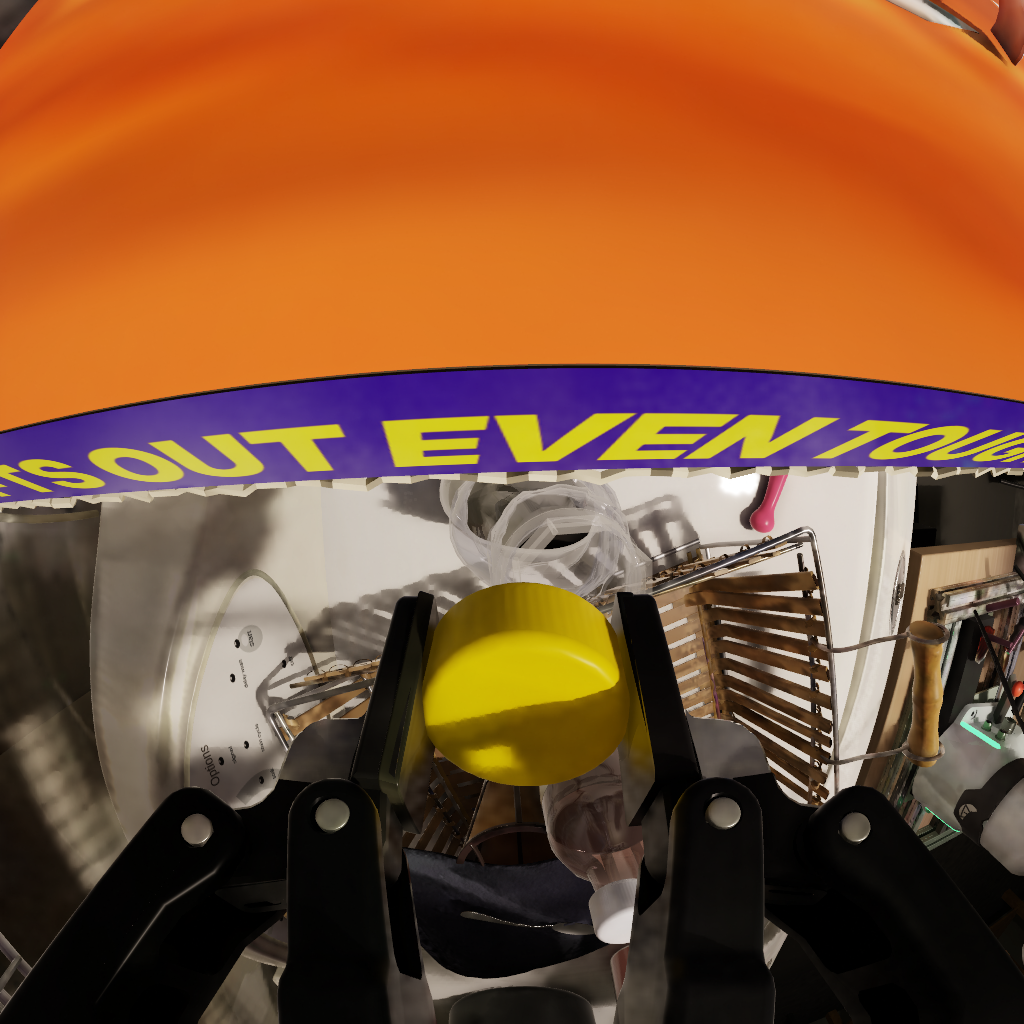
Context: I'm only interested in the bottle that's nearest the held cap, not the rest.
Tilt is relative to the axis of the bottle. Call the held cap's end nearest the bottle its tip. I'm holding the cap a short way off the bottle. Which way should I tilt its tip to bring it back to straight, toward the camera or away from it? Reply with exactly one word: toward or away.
away

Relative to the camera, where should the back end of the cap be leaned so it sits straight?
Toward the camera

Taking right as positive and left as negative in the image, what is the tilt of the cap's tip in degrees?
7°

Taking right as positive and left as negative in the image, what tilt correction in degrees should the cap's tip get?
-7°

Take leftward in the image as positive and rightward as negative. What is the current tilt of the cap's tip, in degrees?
-7°

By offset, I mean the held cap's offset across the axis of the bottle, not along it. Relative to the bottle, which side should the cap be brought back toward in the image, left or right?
Right

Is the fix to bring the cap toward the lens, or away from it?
Toward the lens, 5.3 mm.
